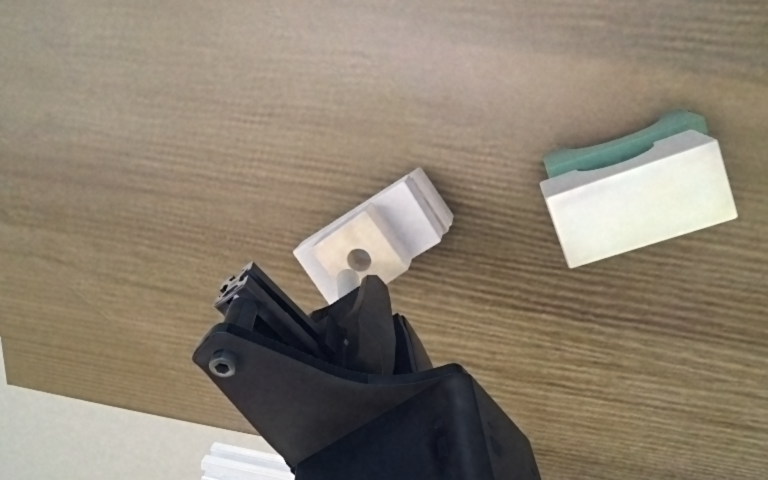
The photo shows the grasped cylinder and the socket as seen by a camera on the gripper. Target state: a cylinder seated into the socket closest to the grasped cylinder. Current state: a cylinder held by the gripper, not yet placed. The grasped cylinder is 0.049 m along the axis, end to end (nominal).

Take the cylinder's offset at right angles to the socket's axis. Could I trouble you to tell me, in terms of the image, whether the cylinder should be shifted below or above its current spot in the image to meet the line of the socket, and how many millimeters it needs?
Above, 1.8 mm

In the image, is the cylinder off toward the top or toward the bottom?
Bottom

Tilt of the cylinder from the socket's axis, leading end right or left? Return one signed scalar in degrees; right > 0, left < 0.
-17

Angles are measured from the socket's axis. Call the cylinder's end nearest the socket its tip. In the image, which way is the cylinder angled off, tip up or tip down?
Tip up

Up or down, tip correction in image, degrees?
Down 4°
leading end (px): (347, 279)
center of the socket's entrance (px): (359, 260)
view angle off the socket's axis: 24 deg
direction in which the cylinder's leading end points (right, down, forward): [-0.13, -0.38, 0.91]
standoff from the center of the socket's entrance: 16.0 mm
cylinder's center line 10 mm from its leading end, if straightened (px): (341, 289)
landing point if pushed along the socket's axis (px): (356, 264)
